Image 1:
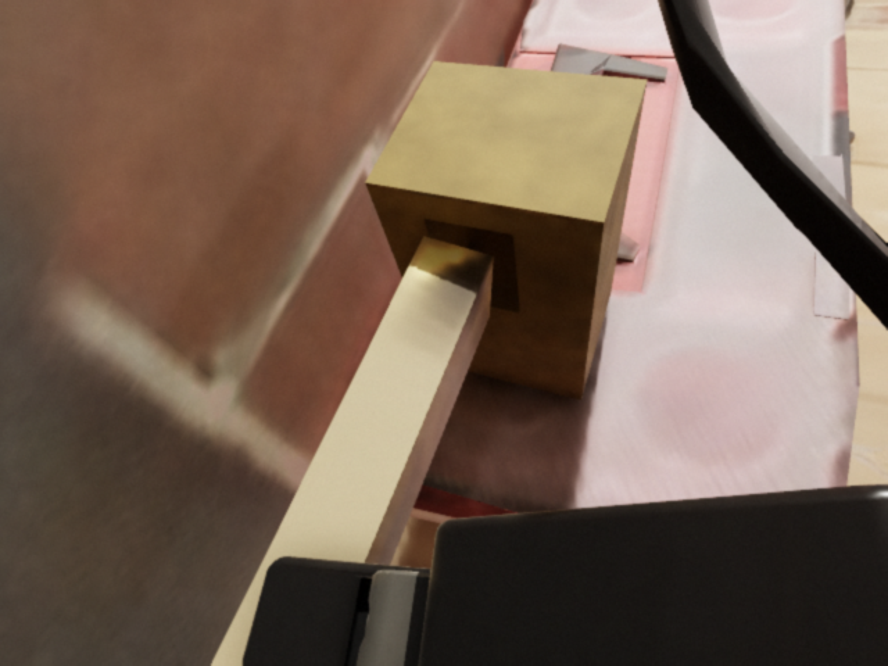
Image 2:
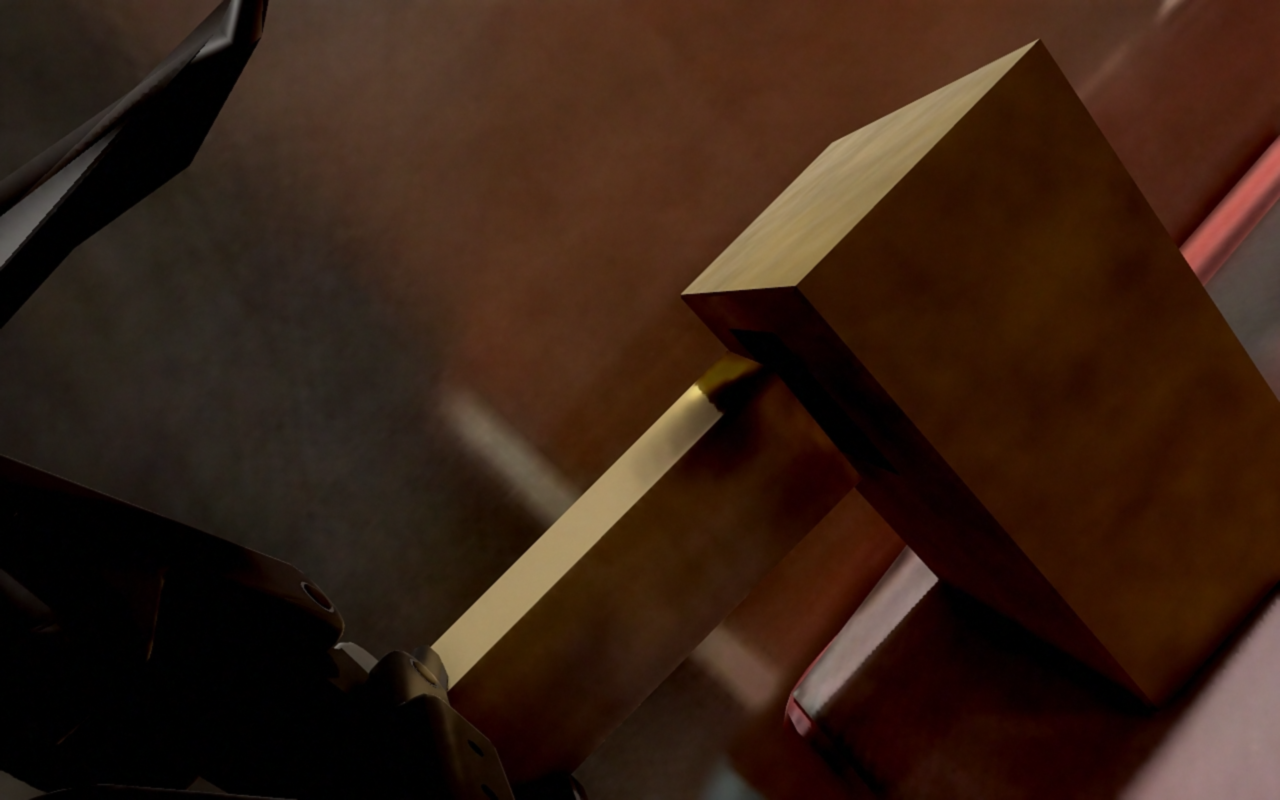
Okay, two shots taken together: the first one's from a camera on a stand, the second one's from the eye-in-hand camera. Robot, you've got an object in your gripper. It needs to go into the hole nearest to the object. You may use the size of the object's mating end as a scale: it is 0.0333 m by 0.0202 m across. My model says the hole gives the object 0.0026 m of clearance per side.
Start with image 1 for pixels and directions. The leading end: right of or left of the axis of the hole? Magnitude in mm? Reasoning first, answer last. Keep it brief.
Leading end at (459, 279), hole at (475, 269)
Gap along the axis ≈ 3.4 mm
Pushed straight in, it lands at (463, 270)
Its miss has a component of 11.0 px left
Scale that way ≈ 3.36 px/mm
Offset = 11.0 / 3.36 = 3.3 mm
Answer: Left, 3.3 mm
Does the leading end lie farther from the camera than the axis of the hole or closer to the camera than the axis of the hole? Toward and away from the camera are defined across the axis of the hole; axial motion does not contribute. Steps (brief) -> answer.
Image 1: leading end at (459, 279), hole at (475, 269)
Image 2: leading end at (794, 412), hole at (809, 398)
Let g be the gap along the axis, d the offset away from image 1's camera, and s the offset to the right in image 1
s ≈ -3.3 mm
In image 1 it looks 4.4 mm out along the axis: 0.85 g + 0.53 d + 0.01 s = 4.4
In image 2 it looks -0.1 mm across the axis (right is positive): 0.72 d + 0.69 s = -0.1
Solving: g = 3.3 mm, d = 3.0 mm
Answer: Farther
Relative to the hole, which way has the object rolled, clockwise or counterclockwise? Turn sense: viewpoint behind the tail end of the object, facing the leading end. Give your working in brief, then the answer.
Across its leading end, its midline runs from (428, 269) to (491, 288)
Matched to the hole, that would run from (428, 272) to (491, 286)
So it's rolled about 7° clockwise
Answer: Clockwise
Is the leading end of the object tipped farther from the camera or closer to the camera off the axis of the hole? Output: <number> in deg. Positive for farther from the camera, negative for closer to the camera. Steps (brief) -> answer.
If it were straight, the object would be seen about 59° from end-on
It's seen about 59° from end-on
Its tail end leans 59 - 59 = 0°
Answer: 0
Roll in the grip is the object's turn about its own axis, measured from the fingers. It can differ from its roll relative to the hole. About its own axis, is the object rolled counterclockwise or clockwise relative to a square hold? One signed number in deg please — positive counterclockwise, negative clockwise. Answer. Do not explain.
-17
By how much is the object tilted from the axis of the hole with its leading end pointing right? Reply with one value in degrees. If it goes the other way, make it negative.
1
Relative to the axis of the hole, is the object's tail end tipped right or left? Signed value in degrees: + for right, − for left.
-1
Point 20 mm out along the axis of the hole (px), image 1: (452, 325)
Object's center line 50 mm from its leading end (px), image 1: (391, 431)
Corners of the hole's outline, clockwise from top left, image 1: (423, 218), (513, 234), (520, 313), (446, 296)
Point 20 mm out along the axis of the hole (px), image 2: (741, 468)
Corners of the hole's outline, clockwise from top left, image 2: (727, 328), (774, 332), (902, 477), (837, 449)
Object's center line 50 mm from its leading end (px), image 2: (624, 582)
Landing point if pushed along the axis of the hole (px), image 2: (806, 401)
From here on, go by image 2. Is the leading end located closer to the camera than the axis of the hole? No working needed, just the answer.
No
